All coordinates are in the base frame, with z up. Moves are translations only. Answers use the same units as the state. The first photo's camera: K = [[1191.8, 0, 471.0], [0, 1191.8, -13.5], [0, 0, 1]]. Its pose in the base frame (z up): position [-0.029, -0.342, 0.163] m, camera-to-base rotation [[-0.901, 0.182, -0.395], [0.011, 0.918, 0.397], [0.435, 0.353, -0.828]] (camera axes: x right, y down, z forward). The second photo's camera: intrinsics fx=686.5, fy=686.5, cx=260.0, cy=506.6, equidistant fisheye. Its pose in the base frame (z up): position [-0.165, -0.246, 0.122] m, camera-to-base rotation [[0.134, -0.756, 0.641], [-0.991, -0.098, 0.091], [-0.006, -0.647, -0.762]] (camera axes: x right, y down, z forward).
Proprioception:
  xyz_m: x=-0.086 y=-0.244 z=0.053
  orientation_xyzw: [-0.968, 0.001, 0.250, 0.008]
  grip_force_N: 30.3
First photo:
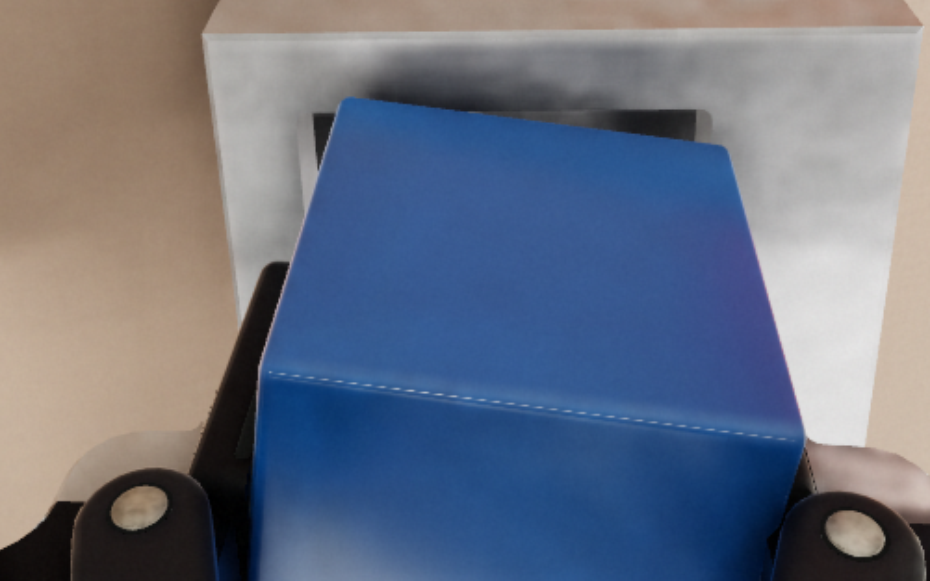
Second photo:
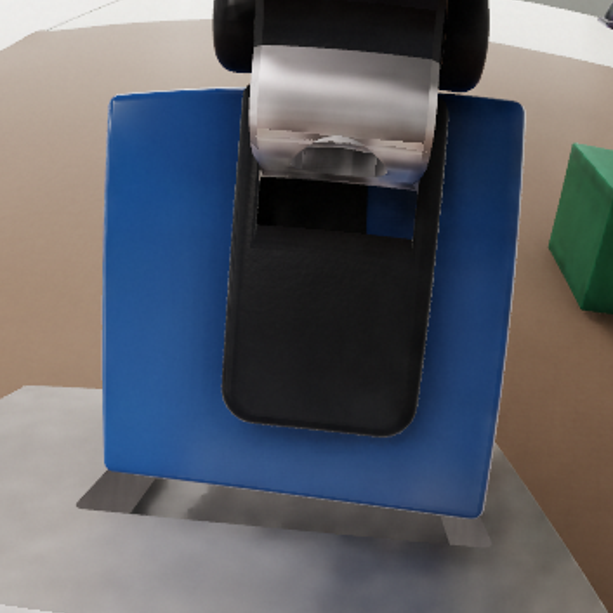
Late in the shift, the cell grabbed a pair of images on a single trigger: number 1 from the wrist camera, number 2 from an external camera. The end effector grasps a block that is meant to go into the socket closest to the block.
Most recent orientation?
[-0.968, 0.001, 0.250, 0.008]

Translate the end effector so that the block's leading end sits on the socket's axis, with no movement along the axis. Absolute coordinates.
x=-0.086 y=-0.241 z=0.053
